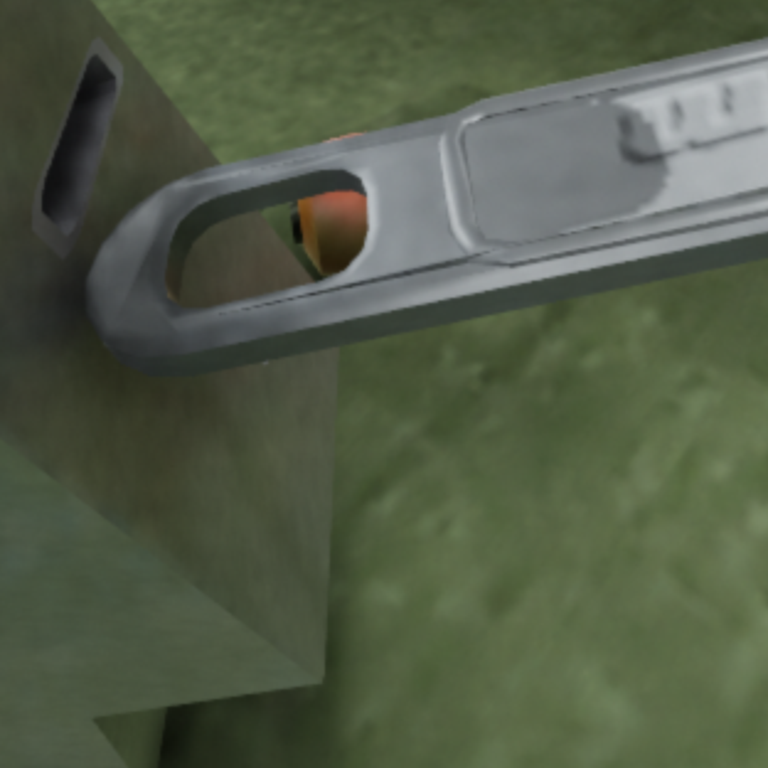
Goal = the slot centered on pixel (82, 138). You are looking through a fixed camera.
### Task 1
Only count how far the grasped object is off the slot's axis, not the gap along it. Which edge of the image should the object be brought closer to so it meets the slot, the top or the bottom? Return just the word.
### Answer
top
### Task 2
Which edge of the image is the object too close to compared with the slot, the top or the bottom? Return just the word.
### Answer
bottom
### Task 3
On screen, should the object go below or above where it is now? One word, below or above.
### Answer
above
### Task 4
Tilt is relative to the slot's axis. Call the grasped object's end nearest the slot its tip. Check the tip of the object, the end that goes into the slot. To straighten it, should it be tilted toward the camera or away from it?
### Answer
Away from it
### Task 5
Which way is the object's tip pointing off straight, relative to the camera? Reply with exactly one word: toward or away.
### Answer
toward
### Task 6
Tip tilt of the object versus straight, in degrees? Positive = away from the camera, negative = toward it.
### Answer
-5°
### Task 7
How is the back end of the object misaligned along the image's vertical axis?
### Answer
Tilted down
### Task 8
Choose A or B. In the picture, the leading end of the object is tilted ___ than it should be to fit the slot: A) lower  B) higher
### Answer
B
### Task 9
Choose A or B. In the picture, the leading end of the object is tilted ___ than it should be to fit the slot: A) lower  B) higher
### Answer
B
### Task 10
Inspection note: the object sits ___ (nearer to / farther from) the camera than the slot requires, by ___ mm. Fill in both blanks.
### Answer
Nearer to, 7.4 mm
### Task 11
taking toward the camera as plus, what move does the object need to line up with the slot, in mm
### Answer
-7.4 mm
